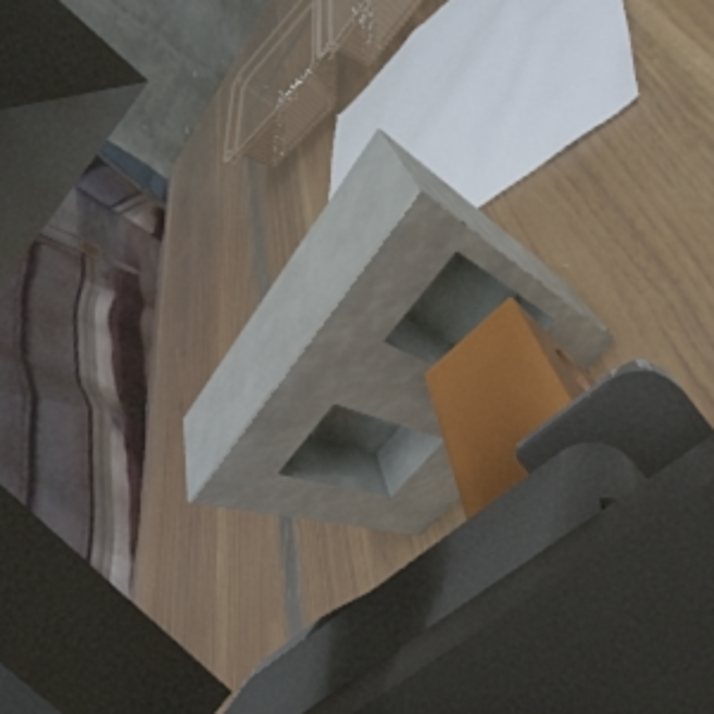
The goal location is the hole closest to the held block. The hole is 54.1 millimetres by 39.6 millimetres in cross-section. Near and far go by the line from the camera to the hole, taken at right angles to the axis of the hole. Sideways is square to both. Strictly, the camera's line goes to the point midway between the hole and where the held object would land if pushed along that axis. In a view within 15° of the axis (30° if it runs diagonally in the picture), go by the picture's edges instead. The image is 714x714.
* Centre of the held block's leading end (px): (515, 376)
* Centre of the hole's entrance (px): (475, 330)
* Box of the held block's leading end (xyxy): [422, 293, 595, 442]
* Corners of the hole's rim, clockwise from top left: (456, 250), (556, 320), (490, 391), (383, 341)
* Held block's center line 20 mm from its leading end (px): (532, 412)
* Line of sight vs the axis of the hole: 42.5°
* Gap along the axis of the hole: 20 mm
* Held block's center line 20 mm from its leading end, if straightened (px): (539, 415)
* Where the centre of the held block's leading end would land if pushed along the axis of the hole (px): (493, 342)
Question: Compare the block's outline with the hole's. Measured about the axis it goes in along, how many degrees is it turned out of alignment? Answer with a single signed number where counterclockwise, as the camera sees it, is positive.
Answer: -7.0 degrees
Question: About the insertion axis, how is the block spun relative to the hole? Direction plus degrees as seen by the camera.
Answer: CW 7.0°
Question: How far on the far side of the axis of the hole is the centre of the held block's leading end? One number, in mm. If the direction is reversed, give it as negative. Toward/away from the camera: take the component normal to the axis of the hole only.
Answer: 10
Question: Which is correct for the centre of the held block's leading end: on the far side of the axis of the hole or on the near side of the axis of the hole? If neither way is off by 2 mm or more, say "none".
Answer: Far side
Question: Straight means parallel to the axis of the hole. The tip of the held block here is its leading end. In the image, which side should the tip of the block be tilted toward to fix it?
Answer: Left
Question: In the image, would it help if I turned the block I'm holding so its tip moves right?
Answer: No
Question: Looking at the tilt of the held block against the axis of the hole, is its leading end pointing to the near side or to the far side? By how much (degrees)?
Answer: Far side, 8.4°
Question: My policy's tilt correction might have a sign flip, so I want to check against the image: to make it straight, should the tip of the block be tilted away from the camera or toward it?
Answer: The tip should be tilted toward the camera.
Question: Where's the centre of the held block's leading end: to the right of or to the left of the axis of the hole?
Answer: Right
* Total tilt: 9.2°
